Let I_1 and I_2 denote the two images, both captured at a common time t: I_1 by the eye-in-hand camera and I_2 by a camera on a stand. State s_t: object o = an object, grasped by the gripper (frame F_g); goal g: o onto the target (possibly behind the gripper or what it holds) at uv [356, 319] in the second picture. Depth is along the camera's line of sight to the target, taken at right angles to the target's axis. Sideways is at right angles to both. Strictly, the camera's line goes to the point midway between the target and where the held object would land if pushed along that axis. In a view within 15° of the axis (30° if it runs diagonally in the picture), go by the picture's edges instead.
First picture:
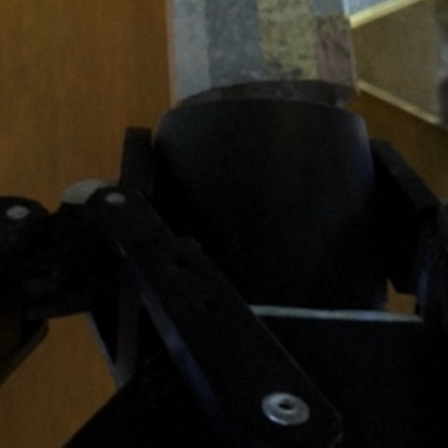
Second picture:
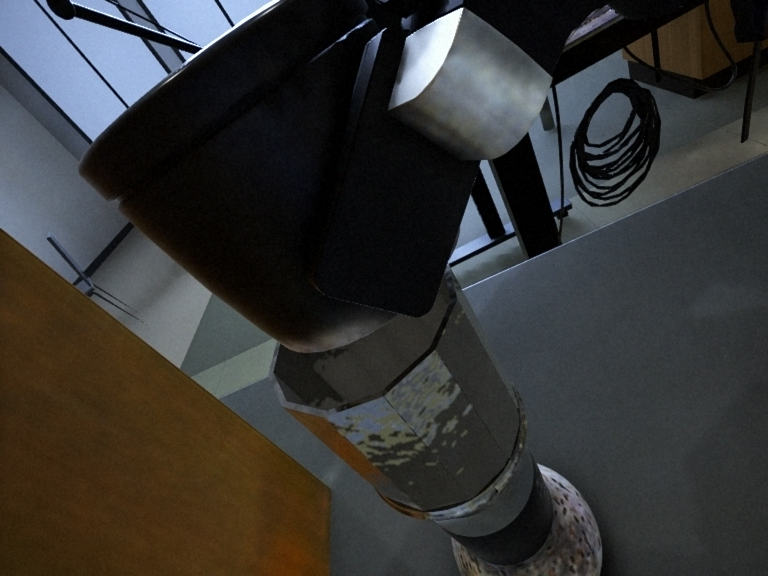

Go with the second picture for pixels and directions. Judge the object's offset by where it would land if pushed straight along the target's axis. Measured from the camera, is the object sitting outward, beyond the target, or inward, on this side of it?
Outward
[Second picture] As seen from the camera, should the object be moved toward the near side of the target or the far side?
near
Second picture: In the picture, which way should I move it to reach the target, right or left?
left
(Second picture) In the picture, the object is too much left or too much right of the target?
Too much right
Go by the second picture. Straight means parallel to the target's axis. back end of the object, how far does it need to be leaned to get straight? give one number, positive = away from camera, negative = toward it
-5°
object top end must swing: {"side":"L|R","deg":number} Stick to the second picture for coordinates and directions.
{"side":"R","deg":2}
